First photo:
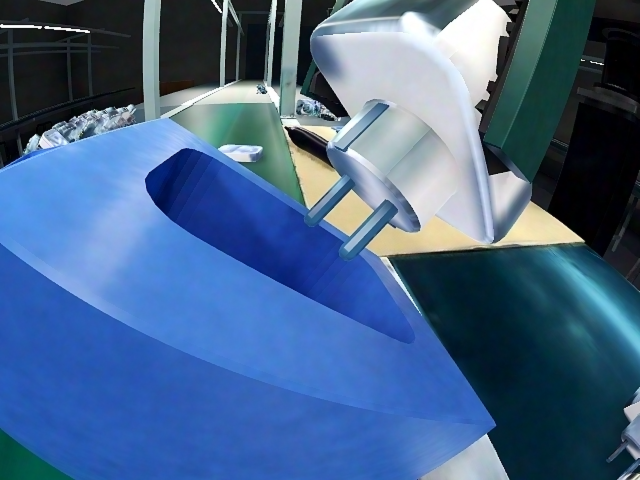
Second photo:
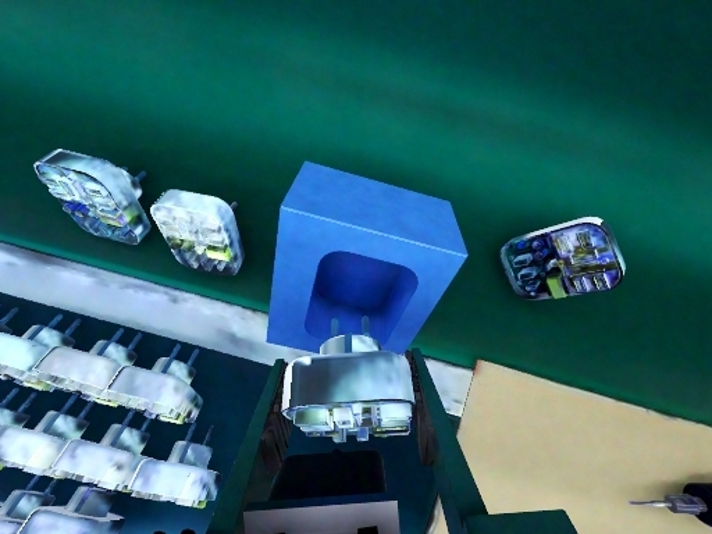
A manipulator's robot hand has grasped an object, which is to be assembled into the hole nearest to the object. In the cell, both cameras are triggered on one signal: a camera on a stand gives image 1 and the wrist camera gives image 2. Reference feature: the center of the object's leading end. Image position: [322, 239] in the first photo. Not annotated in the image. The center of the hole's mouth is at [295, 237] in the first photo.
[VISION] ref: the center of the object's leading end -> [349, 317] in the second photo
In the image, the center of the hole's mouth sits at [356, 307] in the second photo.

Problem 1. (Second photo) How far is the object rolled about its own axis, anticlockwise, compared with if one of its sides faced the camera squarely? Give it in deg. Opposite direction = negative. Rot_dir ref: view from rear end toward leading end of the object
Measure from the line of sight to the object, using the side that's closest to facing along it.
4.4
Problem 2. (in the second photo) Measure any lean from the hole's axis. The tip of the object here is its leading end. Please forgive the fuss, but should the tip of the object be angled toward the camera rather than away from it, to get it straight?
No
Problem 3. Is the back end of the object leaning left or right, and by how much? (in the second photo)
Right, 7.9°
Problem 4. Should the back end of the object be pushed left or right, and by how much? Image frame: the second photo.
Left, 7.9°
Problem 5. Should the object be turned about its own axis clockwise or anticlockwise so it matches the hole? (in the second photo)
clockwise
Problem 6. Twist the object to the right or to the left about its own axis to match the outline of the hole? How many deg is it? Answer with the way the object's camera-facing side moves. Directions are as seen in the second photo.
right, 18.9 deg
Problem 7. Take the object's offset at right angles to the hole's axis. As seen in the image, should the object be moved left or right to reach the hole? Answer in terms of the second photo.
Right
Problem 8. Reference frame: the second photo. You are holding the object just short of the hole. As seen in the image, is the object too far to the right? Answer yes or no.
No
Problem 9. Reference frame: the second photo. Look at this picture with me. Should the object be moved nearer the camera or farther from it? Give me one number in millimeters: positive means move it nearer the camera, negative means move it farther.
+5.4 mm
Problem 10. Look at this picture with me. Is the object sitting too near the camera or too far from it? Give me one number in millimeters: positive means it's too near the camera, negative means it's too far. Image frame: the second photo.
-5.4 mm
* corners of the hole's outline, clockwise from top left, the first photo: [122, 192], [191, 142], [364, 255], [429, 354]
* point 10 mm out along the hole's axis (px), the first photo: [317, 209]
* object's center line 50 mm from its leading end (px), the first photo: [434, 123]
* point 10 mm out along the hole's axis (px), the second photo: [355, 319]
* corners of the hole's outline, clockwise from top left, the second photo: [322, 245], [426, 271], [380, 352], [301, 335]
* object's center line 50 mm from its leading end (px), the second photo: [353, 403]
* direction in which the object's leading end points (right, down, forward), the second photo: [-0.05, -0.80, 0.60]
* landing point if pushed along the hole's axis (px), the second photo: [350, 312]
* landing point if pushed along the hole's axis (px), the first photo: [313, 251]
